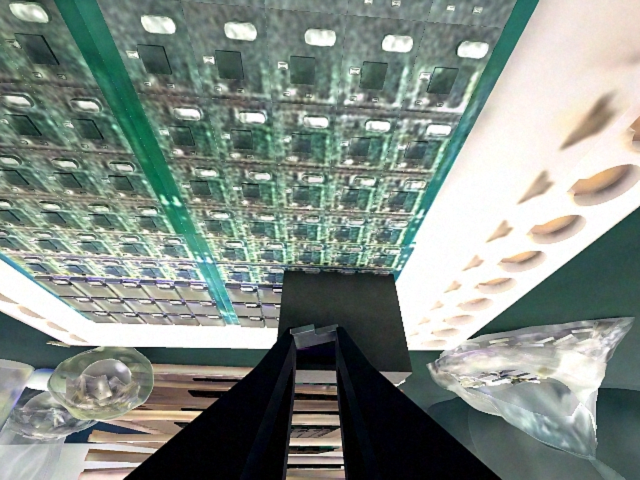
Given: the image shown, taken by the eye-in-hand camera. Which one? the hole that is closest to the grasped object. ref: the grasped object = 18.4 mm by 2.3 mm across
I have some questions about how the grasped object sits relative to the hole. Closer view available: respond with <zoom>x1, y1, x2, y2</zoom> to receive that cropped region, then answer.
<zoom>260, 300, 360, 400</zoom>
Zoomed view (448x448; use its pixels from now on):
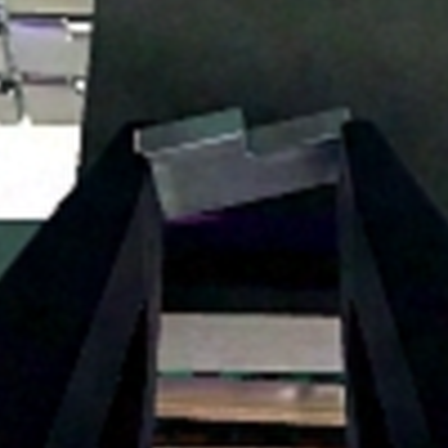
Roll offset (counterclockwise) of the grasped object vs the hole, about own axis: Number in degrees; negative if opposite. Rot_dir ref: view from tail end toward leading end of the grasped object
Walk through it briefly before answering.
Across its leading end, its midline runs from (155, 210) to (344, 167)
Matched to the hole, that would run from (154, 188) to (347, 189)
So it's rolled about 13° counterclockwise
Answer: 13
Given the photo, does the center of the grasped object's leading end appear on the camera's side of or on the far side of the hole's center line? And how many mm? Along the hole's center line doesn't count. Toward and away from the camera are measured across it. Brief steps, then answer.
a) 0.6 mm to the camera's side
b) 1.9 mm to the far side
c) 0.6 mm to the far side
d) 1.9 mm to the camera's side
Leading end at (250, 188), hole at (267, 249)
Gap along the axis ≈ 11.4 mm
Pushed straight in, it lands at (245, 226)
Its miss has a component of 19.3 px away from the camera
Scale that way ≈ 10.14 px/mm
Offset = 19.3 / 10.14 = 1.9 mm
Answer: b
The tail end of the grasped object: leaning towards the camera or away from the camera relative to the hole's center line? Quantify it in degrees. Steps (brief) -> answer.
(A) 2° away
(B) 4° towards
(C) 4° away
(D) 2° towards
If it were straight, the grasped object would be seen about 19° from end-on
It's seen about 15° from end-on
Its tail end leans 19 - 15 = 4° towards the camera, so its leading end points away from the camera
Answer: B
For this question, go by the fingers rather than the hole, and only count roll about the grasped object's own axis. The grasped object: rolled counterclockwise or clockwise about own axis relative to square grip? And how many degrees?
Counterclockwise, 12°
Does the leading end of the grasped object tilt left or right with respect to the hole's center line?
Right
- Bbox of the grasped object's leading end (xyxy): [153, 155, 347, 223]
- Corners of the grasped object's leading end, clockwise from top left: (153, 198), (341, 155), (347, 179), (157, 223)
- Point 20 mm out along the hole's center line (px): (280, 182)
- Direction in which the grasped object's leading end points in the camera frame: [0.00, 0.58, 0.81]
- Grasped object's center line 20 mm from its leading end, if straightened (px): (261, 106)
